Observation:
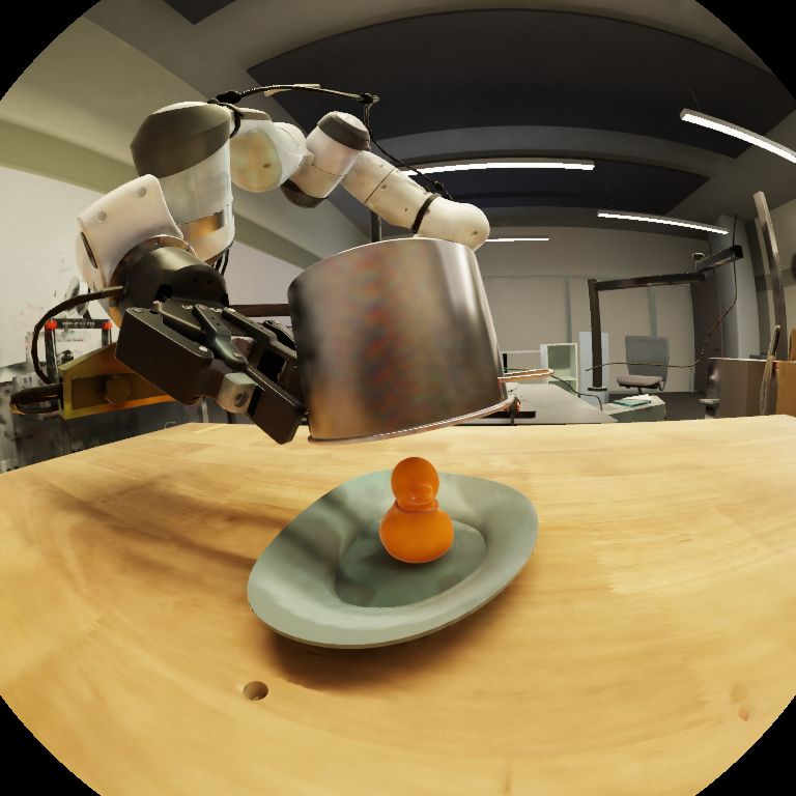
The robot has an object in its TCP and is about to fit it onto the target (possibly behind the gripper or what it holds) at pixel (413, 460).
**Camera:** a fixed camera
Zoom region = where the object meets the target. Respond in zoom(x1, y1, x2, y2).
zoom(270, 230, 560, 520)
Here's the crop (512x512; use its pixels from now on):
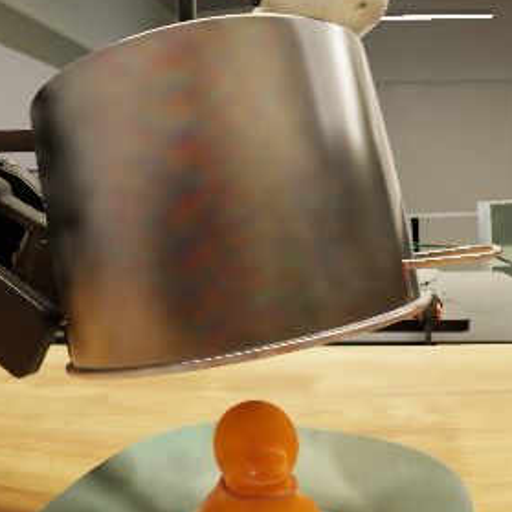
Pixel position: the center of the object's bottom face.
[248, 333]
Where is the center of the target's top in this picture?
[253, 405]
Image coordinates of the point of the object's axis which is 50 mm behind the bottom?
[209, 148]
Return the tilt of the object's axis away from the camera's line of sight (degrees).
84°
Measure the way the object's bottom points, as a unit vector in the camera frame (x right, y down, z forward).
[0.20, 0.98, 0.04]
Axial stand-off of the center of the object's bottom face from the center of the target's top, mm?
19.9 mm
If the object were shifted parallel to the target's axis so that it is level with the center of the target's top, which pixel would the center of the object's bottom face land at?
[251, 405]
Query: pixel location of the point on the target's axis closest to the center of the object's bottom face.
[250, 333]
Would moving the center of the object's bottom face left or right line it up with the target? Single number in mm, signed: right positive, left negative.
0.5
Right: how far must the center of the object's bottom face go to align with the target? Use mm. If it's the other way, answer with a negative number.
0.5
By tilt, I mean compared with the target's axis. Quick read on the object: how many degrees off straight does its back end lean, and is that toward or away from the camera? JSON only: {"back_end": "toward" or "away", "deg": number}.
{"back_end": "away", "deg": 4}
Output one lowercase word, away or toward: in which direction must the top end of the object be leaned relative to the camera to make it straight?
toward
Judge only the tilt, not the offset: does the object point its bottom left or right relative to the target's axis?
Right
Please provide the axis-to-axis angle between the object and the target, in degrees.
10°
